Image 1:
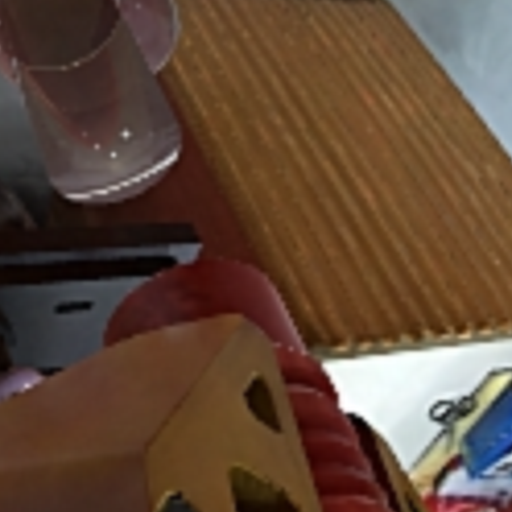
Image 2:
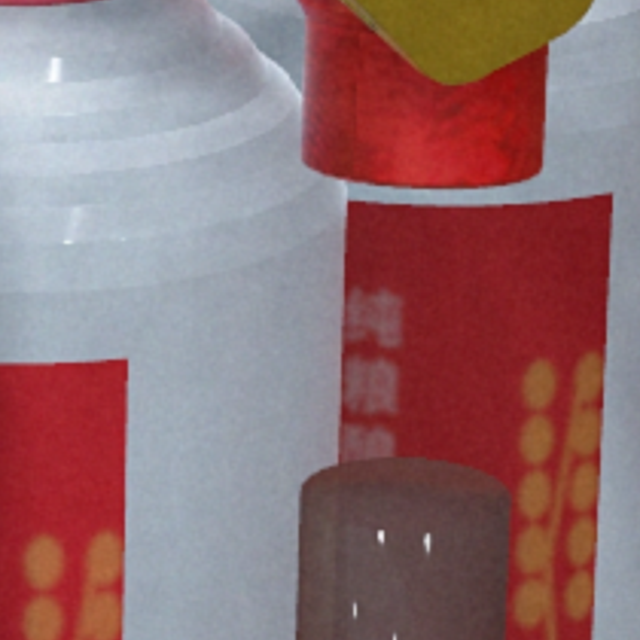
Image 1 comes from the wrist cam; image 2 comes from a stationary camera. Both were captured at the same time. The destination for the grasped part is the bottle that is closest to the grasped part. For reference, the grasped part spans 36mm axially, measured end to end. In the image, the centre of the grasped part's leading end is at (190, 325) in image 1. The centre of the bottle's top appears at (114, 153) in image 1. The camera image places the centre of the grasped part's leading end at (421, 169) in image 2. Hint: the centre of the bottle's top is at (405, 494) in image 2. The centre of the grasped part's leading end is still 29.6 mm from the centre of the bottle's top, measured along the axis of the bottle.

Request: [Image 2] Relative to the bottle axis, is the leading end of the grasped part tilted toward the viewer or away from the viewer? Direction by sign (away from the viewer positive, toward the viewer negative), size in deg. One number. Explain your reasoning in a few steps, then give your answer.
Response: If it were straight, the grasped part would be seen about 72° from end-on
It's seen about 80° from end-on
Its tail end leans 80 - 72 = 8° away from the viewer, so its leading end points toward the viewer
=> -8

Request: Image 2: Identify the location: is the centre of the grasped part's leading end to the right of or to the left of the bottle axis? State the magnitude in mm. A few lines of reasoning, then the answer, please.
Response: Leading end at (421, 169), bottle at (405, 494)
Gap along the axis ≈ 29.6 mm
Pushed straight on, it lands at (410, 493)
Its miss has a component of 4.3 px to the right
Scale that way ≈ 11.48 px/mm
Offset = 4.3 / 11.48 = 0.4 mm
=> Right, 0.4 mm
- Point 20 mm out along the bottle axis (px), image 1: (162, 265)
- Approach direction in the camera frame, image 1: [-0.34, -0.78, 0.53]
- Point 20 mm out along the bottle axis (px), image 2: (413, 277)
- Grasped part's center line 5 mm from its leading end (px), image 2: (423, 112)
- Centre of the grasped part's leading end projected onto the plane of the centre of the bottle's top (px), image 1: (116, 151)
